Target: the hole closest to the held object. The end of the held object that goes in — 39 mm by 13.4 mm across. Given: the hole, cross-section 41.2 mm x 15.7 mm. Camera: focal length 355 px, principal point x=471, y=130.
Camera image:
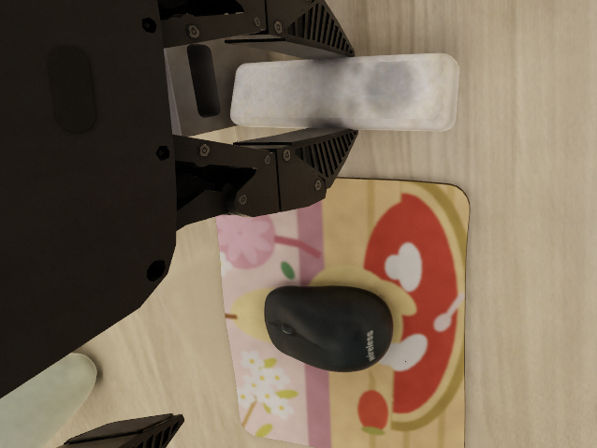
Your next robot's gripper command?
Tilt the held object's back end 12 degrees farther from the camera, pivoting on its leading end. Roll it 19 degrees counterclockwise, as seen from its back end. Shift the held object 8.7 mm up in the image and 20.0 mm closer to the camera. Then push it straight in.
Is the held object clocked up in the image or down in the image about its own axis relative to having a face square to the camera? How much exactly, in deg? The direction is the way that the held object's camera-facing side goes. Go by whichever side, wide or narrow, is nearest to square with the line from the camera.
Up, 14 degrees
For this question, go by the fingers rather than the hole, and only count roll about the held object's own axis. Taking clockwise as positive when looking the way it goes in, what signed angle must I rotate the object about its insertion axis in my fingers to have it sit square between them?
-14°
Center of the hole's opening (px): x=204, y=81
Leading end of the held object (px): x=239, y=94
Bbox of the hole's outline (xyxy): [185, 43, 221, 118]
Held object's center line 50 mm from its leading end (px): x=302, y=93
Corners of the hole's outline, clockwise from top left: x=185, y=43, x=210, y=44, x=221, y=114, x=198, y=118
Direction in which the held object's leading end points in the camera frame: [-0.95, -0.02, 0.32]
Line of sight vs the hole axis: 46 degrees
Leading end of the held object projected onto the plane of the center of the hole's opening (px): x=233, y=95
